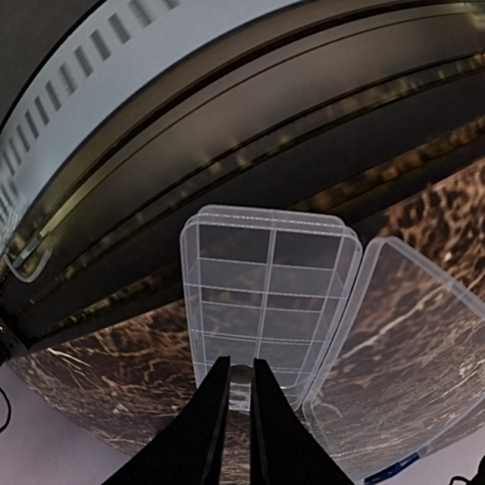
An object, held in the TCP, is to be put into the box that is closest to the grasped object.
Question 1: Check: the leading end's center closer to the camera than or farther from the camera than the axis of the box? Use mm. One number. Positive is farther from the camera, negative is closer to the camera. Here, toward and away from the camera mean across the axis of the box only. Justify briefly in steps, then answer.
Leading end at (241, 370), box at (224, 352)
Gap along the axis ≈ 10.9 mm
Pushed straight in, it lands at (243, 350)
Its miss has a component of 3.9 px closer to the camera
Scale that way ≈ 1.32 px/mm
Offset = 3.9 / 1.32 = 3.0 mm
Final answer: -3.0

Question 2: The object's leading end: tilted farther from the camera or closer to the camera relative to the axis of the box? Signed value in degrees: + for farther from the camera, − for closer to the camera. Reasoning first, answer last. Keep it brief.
Leading end at (241, 370)
10 mm back along its center line: (239, 390)
If it were straight, that would be at (239, 390)
The difference has a component of 0.1 px farther from the camera
At about 1.19 px/mm, that's 0.1 / 1.19 = 0.1 mm
Its rear end leans asin(0.1 / 10) = 1° that way, so its leading end points closer to the camera
Final answer: -1

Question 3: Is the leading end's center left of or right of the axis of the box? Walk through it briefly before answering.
Leading end at (241, 370), box at (224, 352)
Gap along the axis ≈ 10.9 mm
Pushed straight in, it lands at (243, 350)
Its miss has a component of 19.3 px right
Scale that way ≈ 2.21 px/mm
Offset = 19.3 / 2.21 = 8.7 mm
Final answer: right

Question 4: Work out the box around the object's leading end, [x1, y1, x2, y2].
[227, 362, 255, 377]

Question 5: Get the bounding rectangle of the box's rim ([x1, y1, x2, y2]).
[190, 330, 259, 369]

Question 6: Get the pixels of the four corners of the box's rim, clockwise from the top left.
(190, 330), (259, 338), (254, 369), (194, 362)

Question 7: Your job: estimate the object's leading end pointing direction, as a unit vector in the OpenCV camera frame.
[0.07, -0.44, 0.89]
